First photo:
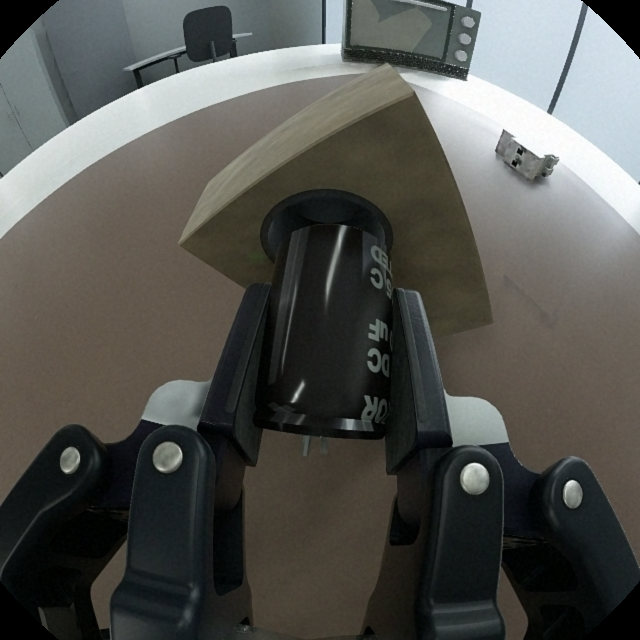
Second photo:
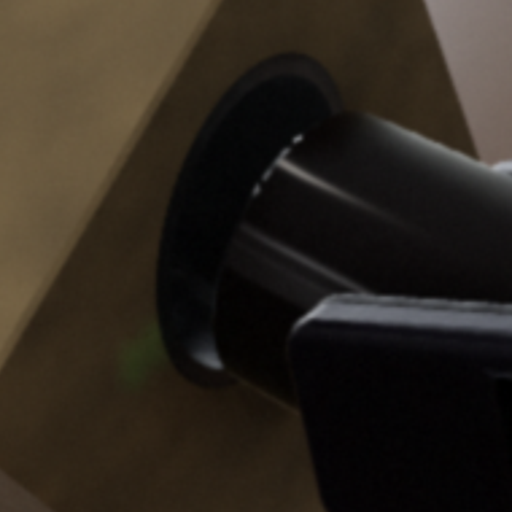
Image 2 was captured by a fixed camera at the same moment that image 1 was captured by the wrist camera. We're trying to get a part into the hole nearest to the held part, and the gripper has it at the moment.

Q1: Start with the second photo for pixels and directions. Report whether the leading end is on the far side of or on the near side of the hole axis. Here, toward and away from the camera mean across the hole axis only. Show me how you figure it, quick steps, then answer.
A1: The second photo: leading end at [299, 244], hole at [260, 223]
The first photo: leading end at [334, 258], hole at [326, 243]
Let g be the gap along the axis, d the offset away from the second photo's camera, and s the offset downward in the second photo
s ≈ 0.8 mm
In the second photo it looks 4.4 mm out along the axis: 0.87 g + 0.48 d = 4.4
In the first photo it looks 2.3 mm across the axis (right is positive): 0.85 d - 0.52 s = 2.3
Solving: g = 3.3 mm, d = 3.2 mm
Answer: far side
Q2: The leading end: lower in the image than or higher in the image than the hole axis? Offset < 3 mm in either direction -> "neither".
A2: neither
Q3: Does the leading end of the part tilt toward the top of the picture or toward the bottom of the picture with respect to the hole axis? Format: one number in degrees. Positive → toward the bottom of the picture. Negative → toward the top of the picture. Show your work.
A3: Leading end at [299, 244]
10 mm back along its center line: [379, 285]
If it were straight, that would be at [384, 271]
The difference has a component of 14.3 px toward the bottom of the picture
At about 10.07 px/mm, that's 14.3 / 10.07 = 1.4 mm
Its tail end leans asin(1.4 / 10) = 8° that way, so its leading end points toward the top of the picture
Answer: -8
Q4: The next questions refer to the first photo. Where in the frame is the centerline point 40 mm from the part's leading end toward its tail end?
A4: [318, 416]
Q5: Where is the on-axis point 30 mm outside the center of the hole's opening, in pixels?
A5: [322, 348]
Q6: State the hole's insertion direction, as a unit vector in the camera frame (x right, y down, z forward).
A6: [0.04, -0.88, 0.48]
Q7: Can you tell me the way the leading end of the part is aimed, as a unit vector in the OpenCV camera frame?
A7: [0.10, -0.93, 0.36]
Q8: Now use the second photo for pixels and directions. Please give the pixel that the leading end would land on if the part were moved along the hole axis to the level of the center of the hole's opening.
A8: [272, 235]
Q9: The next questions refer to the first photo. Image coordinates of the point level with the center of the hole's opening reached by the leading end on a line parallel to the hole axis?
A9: [334, 249]
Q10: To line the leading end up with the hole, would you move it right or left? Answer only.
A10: left
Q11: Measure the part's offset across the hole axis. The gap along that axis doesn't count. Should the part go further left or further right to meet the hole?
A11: left
